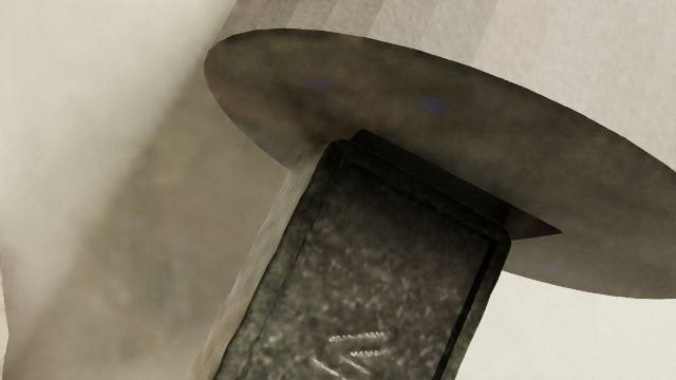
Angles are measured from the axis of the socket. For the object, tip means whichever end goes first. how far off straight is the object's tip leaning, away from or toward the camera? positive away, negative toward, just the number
-4°
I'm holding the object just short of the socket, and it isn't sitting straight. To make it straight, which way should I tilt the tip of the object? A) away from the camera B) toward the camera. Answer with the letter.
A
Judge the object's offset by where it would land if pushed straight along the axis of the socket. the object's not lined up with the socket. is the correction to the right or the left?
to the right
